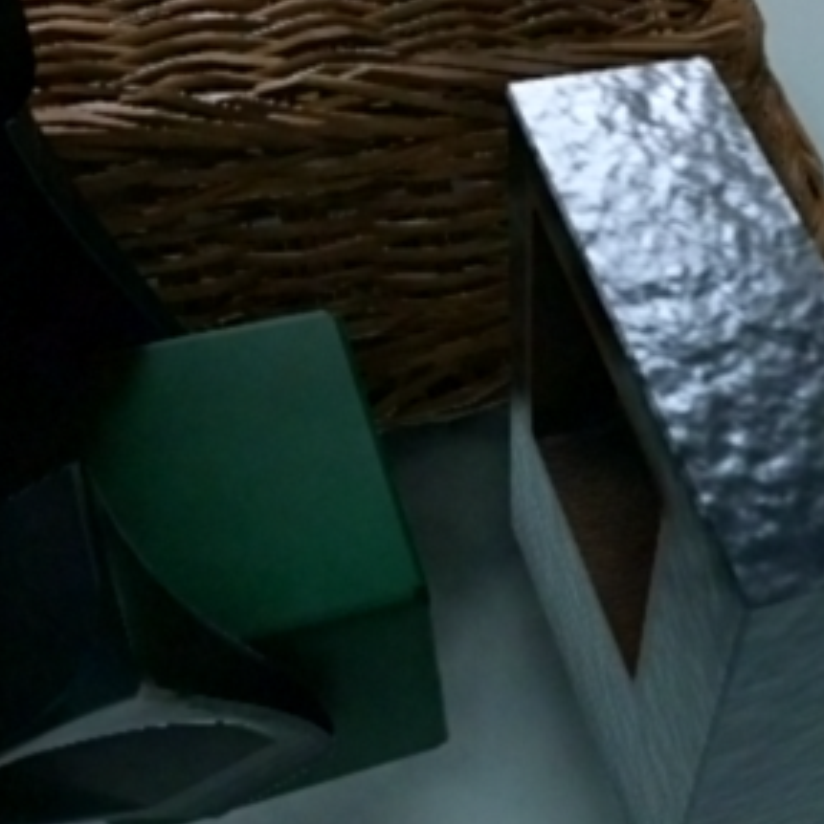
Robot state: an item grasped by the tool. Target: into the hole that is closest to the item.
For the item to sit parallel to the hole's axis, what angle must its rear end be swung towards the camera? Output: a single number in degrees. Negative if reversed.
1
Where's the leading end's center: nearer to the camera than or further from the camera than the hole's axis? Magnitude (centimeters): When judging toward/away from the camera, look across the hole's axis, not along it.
further, 1.14 cm
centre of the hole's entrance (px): (586, 459)
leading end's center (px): (398, 537)
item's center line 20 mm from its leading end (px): (260, 571)
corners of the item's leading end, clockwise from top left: (337, 302), (431, 596), (453, 746), (375, 495)
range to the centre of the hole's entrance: 19.3 cm
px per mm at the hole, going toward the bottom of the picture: 6.8
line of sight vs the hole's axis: 77°
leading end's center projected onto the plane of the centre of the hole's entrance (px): (577, 492)
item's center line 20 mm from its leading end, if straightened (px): (260, 571)
